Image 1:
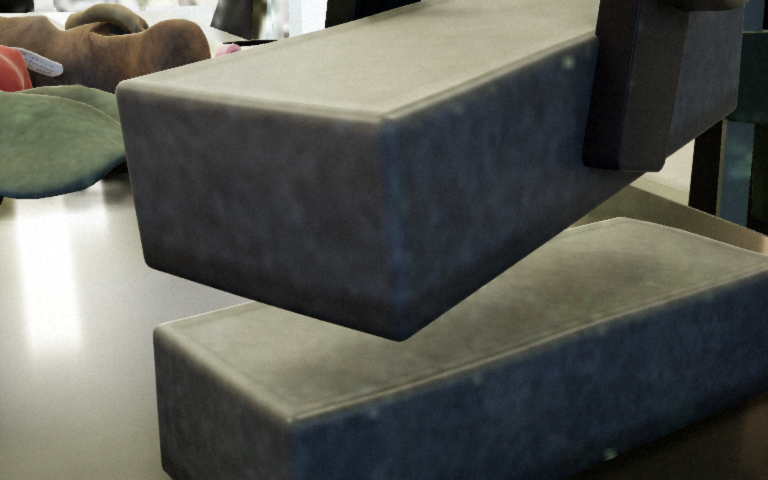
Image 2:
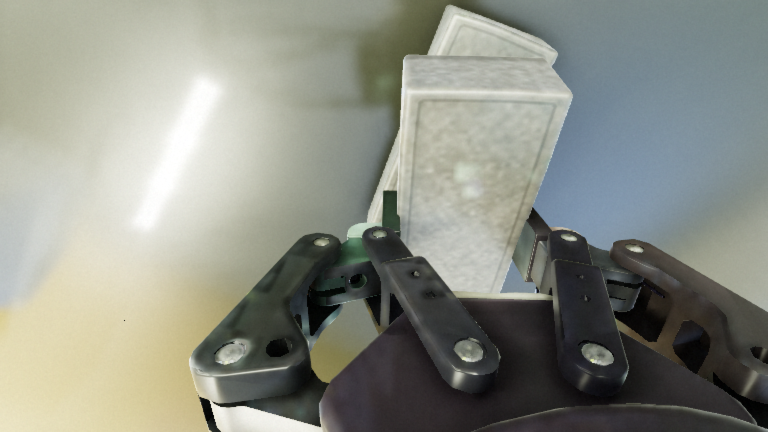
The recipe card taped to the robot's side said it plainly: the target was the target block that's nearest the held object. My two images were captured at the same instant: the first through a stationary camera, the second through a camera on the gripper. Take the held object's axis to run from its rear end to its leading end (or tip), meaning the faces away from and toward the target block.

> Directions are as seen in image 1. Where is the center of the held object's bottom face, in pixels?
(494, 178)
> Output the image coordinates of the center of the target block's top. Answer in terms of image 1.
(503, 287)
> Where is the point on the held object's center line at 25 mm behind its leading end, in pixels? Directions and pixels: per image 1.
(491, 42)
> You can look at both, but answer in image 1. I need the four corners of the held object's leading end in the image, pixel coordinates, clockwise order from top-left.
(141, 271), (539, 93), (738, 112), (402, 350)
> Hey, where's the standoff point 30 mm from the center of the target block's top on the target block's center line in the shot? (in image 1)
(506, 134)
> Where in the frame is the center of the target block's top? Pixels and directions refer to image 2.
(446, 162)
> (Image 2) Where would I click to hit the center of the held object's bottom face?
(449, 194)
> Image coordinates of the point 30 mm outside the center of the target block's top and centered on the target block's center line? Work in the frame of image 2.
(452, 195)
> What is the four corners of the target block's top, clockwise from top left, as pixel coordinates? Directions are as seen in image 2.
(452, 9), (563, 52), (442, 263), (363, 241)
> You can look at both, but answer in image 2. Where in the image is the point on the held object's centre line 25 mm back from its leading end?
(456, 233)
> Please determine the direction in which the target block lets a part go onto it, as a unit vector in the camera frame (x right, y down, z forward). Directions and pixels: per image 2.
[0.04, -0.59, 0.81]
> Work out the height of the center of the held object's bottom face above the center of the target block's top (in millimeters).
22.5 mm
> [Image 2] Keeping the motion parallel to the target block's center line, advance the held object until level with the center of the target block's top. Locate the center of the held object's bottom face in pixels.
(445, 170)
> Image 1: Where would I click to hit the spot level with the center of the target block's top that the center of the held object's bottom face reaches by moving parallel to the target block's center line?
(491, 293)
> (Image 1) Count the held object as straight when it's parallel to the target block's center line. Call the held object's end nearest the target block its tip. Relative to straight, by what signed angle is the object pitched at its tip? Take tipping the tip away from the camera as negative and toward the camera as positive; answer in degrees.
-6.7°
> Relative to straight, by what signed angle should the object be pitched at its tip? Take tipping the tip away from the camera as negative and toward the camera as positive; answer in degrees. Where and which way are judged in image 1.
+6.7°
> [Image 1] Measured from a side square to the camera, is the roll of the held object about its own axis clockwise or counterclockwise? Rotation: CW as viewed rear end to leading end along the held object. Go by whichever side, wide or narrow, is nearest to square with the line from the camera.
clockwise
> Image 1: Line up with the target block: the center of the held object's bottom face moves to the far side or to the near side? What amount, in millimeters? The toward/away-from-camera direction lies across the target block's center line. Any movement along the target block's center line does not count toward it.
far side, 3.8 mm
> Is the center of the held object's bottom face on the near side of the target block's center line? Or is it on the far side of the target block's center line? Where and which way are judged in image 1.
near side
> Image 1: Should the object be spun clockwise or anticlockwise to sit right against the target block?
clockwise
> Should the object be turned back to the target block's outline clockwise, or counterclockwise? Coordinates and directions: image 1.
clockwise
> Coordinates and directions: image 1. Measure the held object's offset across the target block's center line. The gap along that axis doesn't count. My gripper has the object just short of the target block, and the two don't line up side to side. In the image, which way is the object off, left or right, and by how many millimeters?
Left, 2.2 mm
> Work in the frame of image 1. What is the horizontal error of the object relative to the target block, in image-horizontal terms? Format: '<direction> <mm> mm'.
left 2.2 mm
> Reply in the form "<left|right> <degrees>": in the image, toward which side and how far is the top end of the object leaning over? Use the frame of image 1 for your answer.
left 2.0
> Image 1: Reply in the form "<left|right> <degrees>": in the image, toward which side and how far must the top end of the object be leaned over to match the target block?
right 2.0
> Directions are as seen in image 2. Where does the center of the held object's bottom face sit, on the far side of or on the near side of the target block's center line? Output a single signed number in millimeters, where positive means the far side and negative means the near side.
4.2
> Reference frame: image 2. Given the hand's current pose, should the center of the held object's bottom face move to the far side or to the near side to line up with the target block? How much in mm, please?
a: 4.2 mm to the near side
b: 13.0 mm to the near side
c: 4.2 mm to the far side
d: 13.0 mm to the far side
a
